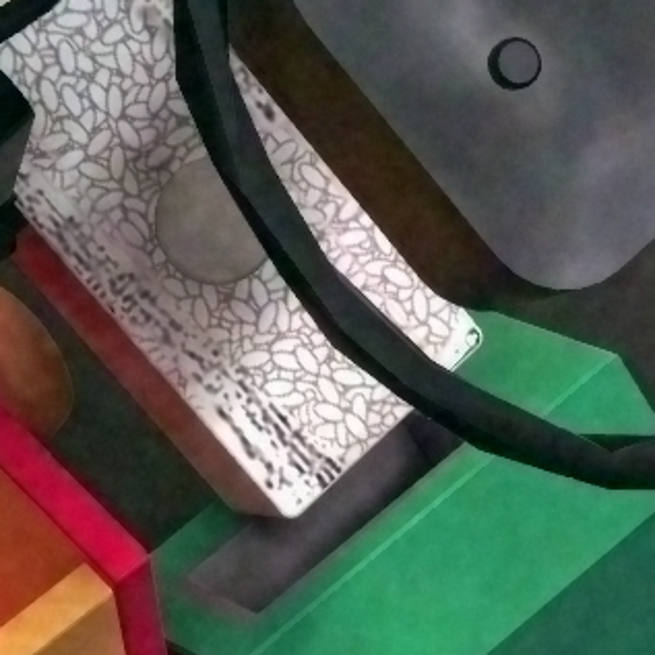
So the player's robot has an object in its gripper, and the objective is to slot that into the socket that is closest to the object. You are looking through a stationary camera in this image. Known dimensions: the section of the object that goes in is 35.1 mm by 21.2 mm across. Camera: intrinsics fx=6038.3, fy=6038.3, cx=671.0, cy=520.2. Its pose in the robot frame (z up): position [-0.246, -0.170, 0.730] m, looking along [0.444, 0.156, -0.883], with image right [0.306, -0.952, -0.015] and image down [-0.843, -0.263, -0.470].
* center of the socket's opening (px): (327, 507)
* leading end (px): (362, 429)
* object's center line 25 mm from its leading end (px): (238, 281)
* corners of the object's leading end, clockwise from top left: (238, 518), (430, 337), (489, 339), (292, 525)
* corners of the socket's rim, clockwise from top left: (183, 578), (393, 405), (472, 436), (258, 614)
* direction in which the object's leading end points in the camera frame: [0.61, 0.74, 0.28]
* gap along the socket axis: 4.7 mm
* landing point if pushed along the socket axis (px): (381, 458)
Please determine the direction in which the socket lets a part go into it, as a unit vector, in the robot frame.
[-0.30, -0.58, -0.76]
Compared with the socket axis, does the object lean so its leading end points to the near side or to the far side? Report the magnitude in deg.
10° to the near side
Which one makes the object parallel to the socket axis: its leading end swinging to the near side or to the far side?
far side
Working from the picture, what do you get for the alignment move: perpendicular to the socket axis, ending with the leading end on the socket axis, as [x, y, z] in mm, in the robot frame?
[-9.0, 4.1, 0.4]
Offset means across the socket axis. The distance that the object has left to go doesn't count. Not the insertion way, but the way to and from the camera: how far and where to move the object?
3.7 mm closer to the camera
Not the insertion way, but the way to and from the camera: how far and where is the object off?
3.7 mm too far from the camera
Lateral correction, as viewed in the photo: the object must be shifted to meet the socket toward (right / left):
Left
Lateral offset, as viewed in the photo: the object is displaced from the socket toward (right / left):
Right
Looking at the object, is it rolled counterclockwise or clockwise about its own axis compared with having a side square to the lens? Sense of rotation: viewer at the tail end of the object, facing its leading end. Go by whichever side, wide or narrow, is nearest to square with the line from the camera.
counterclockwise
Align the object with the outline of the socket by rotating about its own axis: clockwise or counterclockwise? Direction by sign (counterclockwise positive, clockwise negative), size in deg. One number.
0
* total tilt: 12°
